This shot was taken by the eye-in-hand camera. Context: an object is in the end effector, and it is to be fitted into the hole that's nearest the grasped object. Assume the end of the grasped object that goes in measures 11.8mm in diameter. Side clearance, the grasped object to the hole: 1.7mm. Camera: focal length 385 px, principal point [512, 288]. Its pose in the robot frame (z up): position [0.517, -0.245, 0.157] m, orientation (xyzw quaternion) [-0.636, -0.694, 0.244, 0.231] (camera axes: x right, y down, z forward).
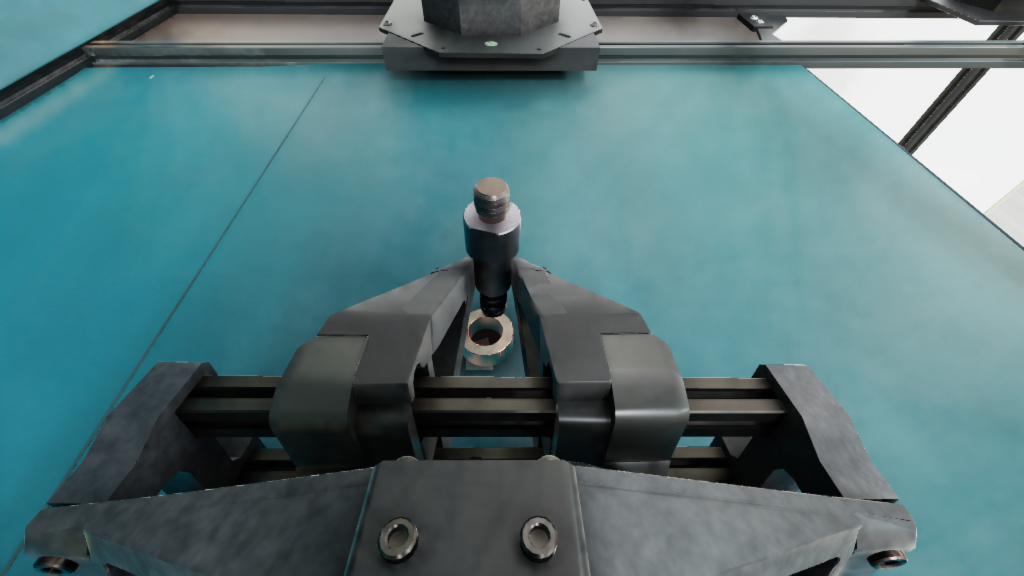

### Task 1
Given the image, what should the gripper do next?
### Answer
Move the object 4.3 mm left and 7.9 mm toward the camera. Then guide it straight in.
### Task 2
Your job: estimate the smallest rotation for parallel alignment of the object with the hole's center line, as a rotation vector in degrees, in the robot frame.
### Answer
[1, -1, 0]
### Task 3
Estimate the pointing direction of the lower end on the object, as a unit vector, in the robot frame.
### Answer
[-0.01, -0.02, -1.00]
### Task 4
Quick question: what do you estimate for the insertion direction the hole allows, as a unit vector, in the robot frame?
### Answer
[0.00, 0.00, -1.00]
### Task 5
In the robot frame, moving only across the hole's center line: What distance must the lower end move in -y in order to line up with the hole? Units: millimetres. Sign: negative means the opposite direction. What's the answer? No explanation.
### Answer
2.9
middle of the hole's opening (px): [485, 330]
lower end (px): [493, 308]
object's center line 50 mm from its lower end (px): [492, 226]
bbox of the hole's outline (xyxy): [468, 316, 502, 345]
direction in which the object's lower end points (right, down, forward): [-0.03, 0.62, 0.78]
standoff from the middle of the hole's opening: 5.5 mm
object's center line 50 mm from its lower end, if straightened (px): [490, 224]
